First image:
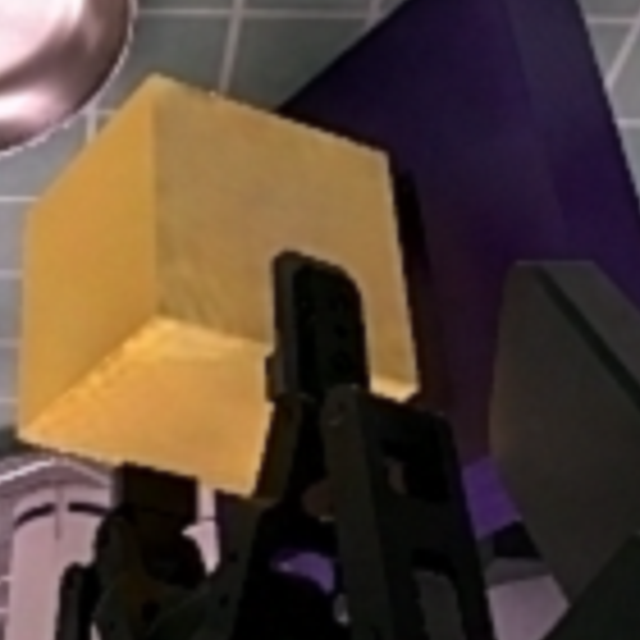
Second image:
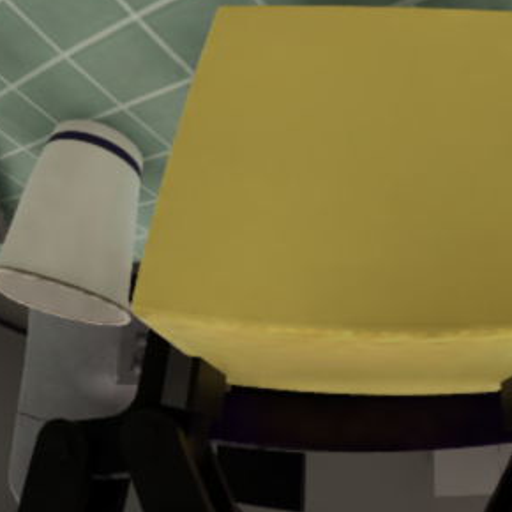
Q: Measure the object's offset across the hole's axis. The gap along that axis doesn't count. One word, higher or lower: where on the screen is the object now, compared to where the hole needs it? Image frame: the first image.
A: higher

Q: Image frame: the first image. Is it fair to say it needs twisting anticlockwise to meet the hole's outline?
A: Yes

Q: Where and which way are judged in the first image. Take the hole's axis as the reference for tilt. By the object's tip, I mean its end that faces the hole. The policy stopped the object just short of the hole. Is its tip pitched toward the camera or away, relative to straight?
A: Its tip is pitched toward the camera.

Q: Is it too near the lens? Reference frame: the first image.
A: Yes

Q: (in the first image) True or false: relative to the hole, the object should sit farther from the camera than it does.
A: True

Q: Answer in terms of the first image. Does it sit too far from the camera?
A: No.

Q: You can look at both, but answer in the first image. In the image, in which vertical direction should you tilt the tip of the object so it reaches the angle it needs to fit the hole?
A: Down
